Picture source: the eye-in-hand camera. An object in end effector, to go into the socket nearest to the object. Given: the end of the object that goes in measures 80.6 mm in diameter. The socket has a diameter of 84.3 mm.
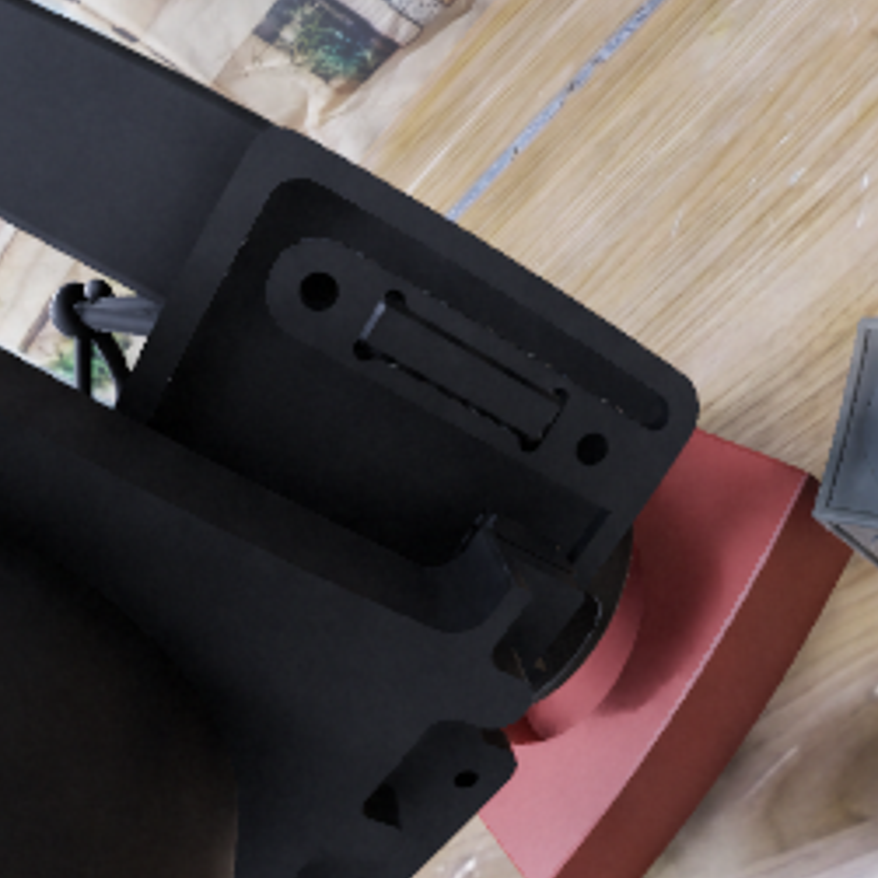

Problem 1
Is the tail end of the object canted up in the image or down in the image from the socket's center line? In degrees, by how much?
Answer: up, 1°
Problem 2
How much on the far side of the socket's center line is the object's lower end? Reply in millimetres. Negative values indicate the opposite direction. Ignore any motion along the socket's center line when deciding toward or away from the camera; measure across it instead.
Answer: -22.8
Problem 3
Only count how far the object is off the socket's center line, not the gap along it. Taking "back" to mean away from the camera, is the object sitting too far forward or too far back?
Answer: too far forward
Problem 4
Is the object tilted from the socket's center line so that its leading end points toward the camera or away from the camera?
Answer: toward
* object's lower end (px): [530, 575]
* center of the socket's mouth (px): [536, 615]
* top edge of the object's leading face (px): [581, 444]
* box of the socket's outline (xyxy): [449, 493, 643, 744]
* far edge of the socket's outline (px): [463, 584]
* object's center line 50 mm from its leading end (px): [377, 508]
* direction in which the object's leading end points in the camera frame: [0.85, 0.43, 0.30]
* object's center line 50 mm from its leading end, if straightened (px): [385, 514]
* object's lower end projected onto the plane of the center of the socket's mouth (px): [597, 602]
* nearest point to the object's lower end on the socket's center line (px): [469, 590]
